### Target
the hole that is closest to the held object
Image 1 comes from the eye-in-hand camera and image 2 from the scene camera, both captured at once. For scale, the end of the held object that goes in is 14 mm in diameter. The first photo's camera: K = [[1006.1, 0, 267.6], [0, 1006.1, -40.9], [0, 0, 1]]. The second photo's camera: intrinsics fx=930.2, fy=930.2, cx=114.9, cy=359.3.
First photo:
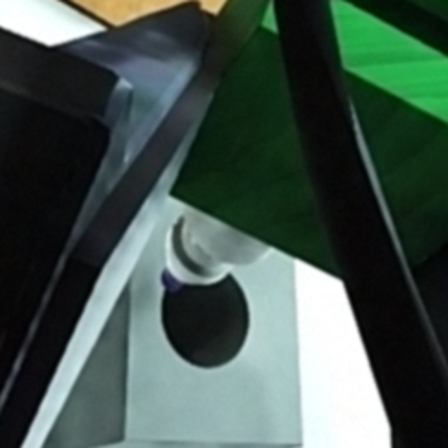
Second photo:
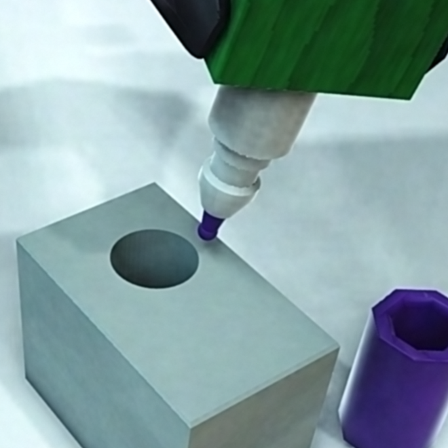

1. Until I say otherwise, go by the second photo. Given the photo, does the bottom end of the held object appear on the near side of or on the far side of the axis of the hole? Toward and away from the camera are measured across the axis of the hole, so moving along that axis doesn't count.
far side
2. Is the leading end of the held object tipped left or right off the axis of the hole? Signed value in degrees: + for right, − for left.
-12
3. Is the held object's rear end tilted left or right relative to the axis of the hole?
right
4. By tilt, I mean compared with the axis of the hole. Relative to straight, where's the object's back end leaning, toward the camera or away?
It's leaning toward the camera.
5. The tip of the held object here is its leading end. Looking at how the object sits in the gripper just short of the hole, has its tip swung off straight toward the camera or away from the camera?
Its tip has swung 2° away from the camera.
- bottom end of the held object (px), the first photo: (168,282)
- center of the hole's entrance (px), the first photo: (206,313)
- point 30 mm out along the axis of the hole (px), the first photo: (323,271)
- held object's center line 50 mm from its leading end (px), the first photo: (324,114)
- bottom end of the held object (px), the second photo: (204,237)
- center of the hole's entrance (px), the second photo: (154,258)
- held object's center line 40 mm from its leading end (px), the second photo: (290,36)
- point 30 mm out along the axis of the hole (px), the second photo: (166,108)
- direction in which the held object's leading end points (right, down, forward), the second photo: [-0.23, 0.61, 0.76]
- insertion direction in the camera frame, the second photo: [-0.03, 0.67, 0.74]
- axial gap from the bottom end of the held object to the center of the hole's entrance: 3 mm
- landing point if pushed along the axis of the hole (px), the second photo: (203,251)
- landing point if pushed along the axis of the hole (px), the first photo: (158,286)
